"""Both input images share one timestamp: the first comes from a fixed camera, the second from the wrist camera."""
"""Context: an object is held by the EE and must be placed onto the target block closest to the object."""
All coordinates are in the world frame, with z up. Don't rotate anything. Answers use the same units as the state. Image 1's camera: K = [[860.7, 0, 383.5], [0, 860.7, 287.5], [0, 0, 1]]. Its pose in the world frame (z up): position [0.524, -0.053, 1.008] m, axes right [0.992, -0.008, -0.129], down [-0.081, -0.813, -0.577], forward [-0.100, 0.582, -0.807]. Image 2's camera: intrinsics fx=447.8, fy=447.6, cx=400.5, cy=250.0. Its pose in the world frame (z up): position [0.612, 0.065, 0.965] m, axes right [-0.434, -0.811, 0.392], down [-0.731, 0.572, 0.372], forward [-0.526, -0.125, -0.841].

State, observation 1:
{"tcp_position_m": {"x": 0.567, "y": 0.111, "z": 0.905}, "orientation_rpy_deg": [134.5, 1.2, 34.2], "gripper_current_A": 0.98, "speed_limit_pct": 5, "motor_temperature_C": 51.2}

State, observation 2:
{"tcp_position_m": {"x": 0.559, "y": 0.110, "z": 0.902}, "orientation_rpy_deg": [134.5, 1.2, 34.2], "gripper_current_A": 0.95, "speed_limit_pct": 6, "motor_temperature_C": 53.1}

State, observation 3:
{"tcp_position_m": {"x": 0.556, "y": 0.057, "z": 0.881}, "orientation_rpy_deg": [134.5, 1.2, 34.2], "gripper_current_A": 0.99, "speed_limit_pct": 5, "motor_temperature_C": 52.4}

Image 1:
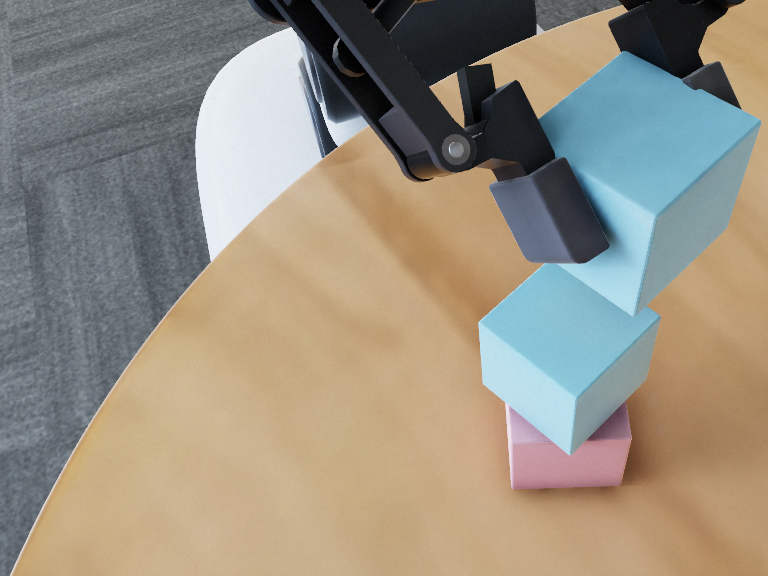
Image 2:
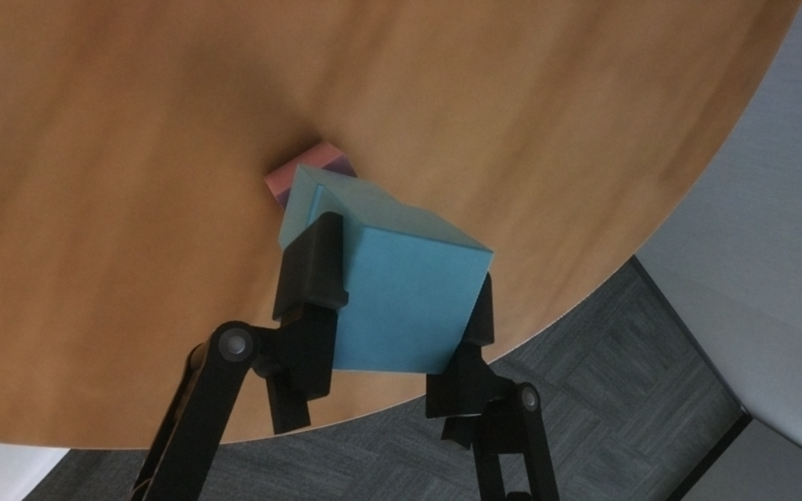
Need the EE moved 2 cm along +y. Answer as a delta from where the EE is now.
{"x": 0.000, "y": 0.020, "z": 0.000}
